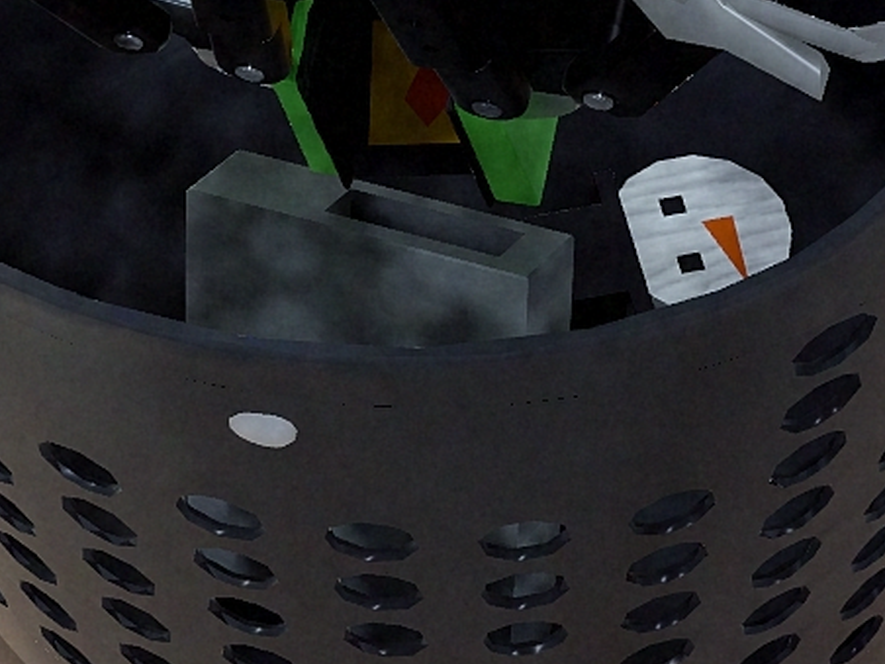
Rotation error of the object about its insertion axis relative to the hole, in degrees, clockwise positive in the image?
-35
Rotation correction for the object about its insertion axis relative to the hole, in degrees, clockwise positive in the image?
+35
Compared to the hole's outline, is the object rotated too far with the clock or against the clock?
against
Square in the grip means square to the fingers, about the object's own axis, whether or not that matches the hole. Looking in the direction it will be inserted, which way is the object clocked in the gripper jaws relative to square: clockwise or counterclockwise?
Counterclockwise
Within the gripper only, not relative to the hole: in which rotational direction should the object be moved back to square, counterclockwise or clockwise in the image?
Clockwise
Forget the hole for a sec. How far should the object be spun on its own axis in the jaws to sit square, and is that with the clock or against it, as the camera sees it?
23 degrees with the clock
